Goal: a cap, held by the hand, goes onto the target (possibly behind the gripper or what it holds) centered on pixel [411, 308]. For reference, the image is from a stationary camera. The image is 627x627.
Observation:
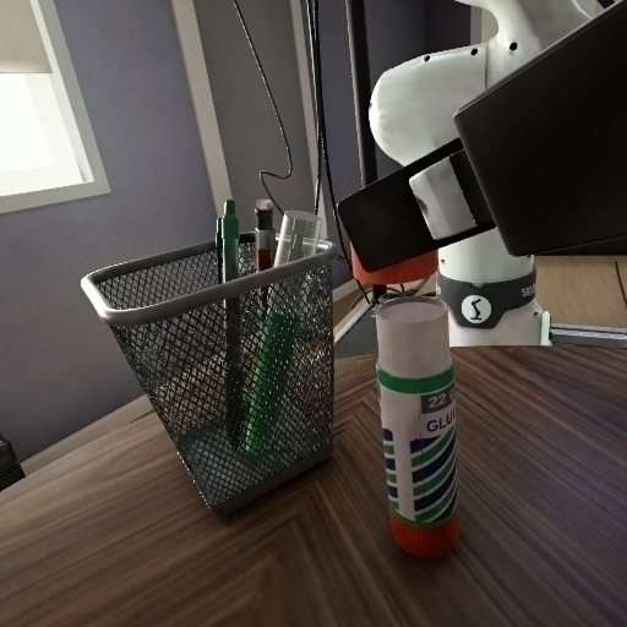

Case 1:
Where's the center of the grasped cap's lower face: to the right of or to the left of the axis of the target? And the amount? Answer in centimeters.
0.4 cm left

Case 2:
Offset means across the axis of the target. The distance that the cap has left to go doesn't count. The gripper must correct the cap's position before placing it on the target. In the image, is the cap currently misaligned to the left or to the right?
To the left

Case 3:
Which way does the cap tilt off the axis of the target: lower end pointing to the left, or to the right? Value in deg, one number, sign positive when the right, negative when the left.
+0.1

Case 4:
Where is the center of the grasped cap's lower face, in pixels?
(395, 271)

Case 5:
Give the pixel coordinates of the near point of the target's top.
(412, 322)

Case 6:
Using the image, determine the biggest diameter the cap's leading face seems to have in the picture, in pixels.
84

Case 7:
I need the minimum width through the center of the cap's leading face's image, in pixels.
24

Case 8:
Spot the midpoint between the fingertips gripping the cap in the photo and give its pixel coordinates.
(378, 225)

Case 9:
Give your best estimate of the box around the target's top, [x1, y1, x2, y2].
[375, 295, 448, 322]

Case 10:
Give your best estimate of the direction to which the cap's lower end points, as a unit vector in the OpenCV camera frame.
[0.14, 0.92, 0.36]

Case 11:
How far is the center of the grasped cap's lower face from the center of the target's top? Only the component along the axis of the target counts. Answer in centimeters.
1.3 cm

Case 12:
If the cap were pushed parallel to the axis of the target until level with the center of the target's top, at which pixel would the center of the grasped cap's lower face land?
(397, 309)

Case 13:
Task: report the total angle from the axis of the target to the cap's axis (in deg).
0.1
